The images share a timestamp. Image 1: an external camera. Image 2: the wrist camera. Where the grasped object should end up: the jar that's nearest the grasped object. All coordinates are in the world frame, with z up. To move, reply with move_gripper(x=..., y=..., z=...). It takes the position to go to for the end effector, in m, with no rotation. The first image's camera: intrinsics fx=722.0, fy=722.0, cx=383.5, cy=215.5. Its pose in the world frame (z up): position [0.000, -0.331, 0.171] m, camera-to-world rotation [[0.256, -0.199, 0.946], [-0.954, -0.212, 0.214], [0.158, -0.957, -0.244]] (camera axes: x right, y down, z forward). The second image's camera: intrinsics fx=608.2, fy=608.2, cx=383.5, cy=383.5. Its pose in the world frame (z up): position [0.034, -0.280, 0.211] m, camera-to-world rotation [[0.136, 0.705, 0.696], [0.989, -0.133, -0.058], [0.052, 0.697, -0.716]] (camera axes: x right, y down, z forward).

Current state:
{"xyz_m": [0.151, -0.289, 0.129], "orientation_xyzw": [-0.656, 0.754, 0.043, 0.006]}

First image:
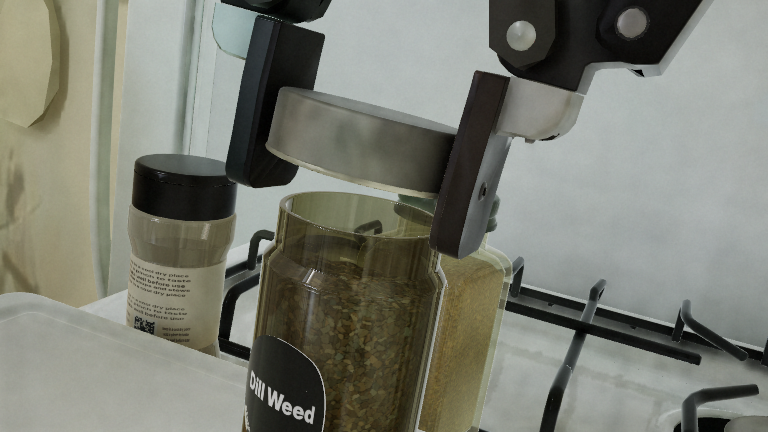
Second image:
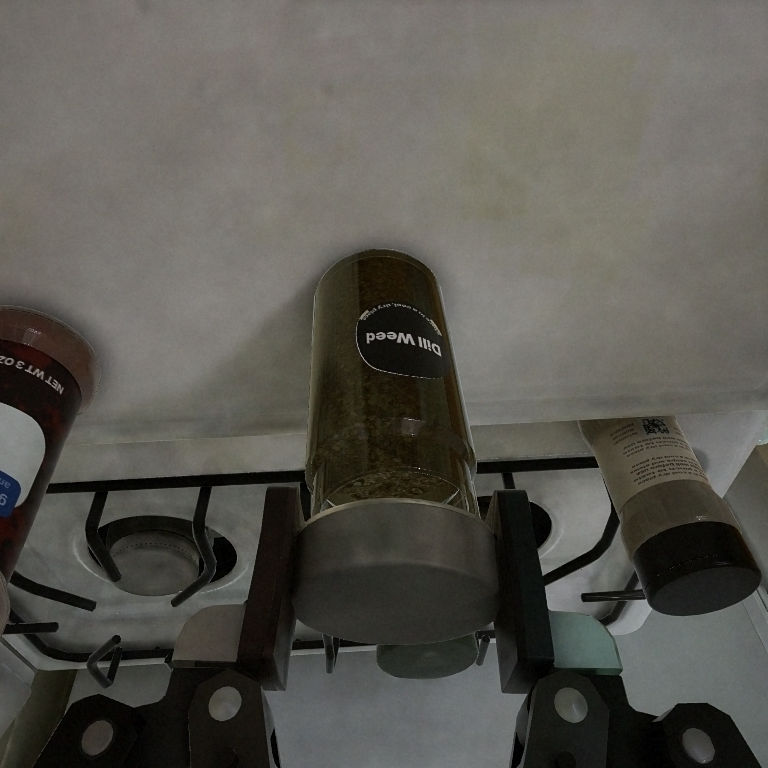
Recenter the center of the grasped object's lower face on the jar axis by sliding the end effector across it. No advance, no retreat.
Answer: move_gripper(x=0.155, y=-0.289, z=0.129)
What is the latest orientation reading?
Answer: [-0.656, 0.754, 0.043, 0.006]
